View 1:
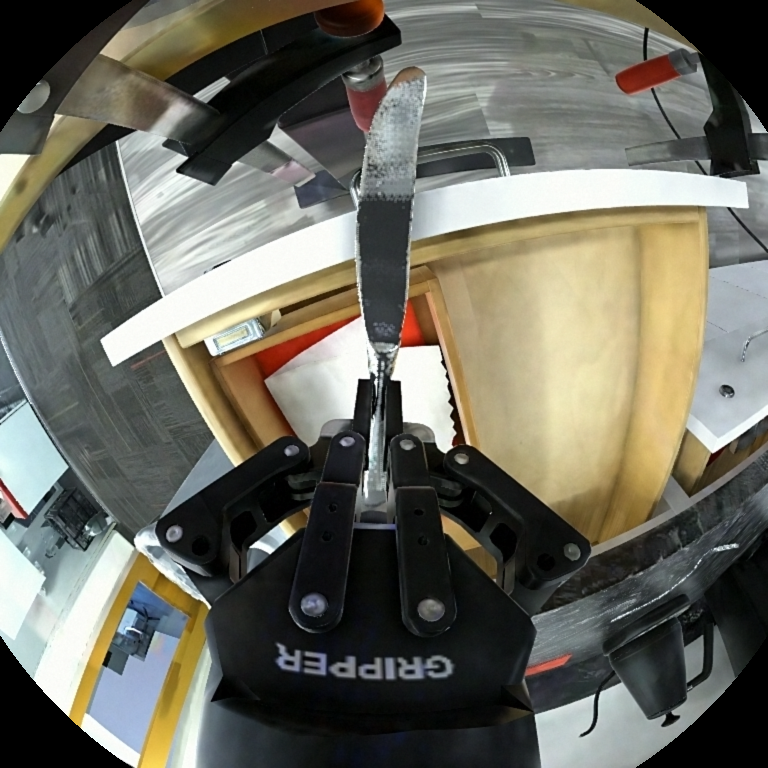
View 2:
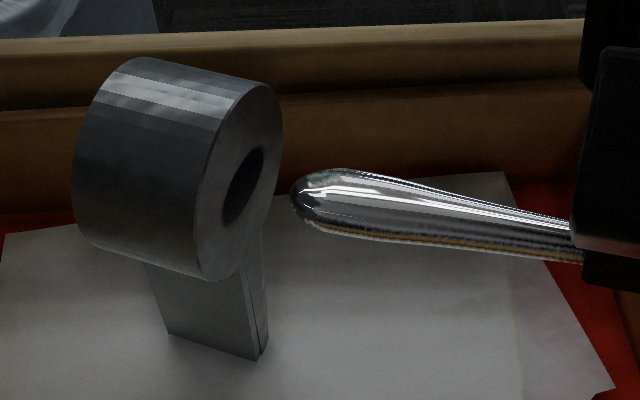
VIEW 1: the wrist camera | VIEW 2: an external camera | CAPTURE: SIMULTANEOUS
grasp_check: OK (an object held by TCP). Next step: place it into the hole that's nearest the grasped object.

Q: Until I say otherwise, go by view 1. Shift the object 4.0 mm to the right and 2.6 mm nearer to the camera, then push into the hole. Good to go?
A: Not yet. Swing the object's back end 5° further from the camera, pivoting on its leading end. Then make that move, and push it straight in.
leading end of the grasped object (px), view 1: [371, 505]
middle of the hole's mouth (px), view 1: [376, 519]
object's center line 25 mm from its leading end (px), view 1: [372, 482]
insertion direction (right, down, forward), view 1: [-0.07, 0.88, 0.47]
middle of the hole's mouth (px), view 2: [244, 184]
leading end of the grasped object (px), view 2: [291, 191]
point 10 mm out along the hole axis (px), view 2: [277, 193]
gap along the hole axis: 12.2 mm
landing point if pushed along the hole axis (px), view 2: [250, 180]
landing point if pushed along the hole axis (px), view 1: [370, 516]
